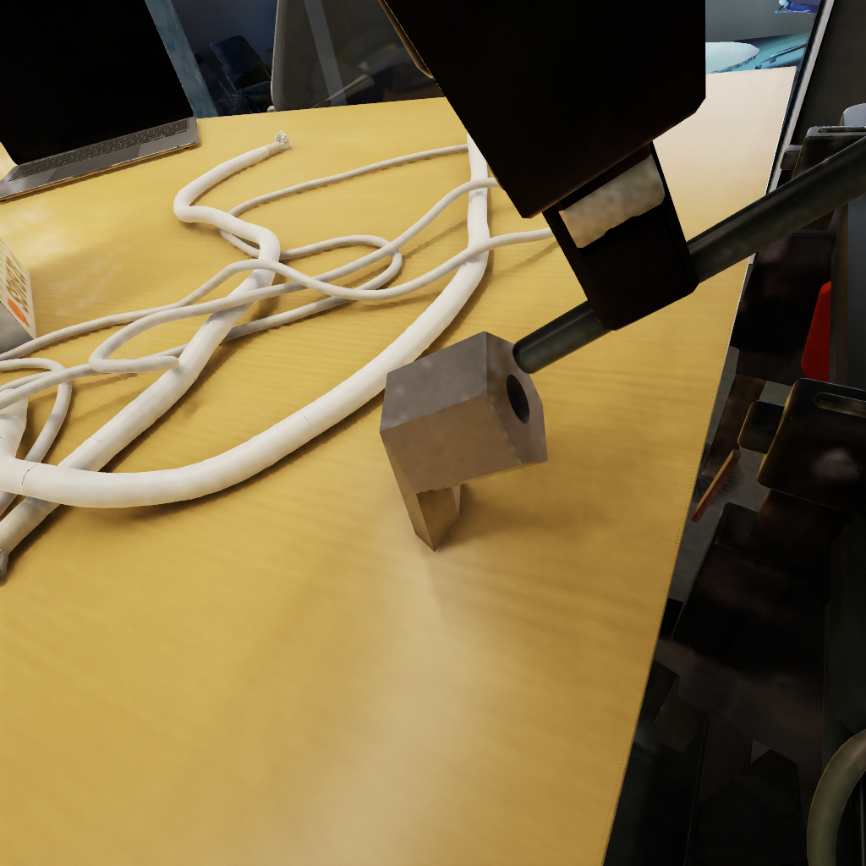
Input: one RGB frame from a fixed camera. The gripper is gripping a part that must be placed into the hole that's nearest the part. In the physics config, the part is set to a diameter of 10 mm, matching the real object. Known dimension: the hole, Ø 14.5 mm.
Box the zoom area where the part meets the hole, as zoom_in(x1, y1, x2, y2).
zoom_in(450, 280, 630, 460)
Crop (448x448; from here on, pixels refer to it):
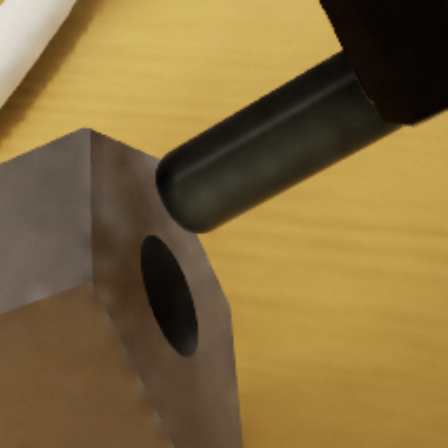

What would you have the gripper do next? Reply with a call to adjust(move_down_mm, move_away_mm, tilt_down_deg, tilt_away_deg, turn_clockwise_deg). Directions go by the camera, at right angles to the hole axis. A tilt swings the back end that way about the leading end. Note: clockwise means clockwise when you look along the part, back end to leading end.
adjust(9.7, 0.4, 9, -4, 0)

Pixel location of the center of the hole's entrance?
(170, 295)

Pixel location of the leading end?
(168, 203)

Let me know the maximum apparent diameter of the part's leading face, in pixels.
82 px

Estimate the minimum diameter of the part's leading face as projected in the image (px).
20 px

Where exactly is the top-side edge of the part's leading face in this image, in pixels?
(149, 167)

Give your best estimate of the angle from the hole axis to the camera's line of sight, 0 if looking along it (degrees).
71°

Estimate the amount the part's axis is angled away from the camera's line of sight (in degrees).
77°

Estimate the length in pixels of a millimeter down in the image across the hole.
8.9

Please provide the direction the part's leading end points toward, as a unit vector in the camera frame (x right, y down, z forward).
[-0.79, 0.43, 0.44]

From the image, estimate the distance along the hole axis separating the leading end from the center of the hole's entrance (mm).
4 mm

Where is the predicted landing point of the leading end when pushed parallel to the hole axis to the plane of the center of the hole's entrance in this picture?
(140, 214)
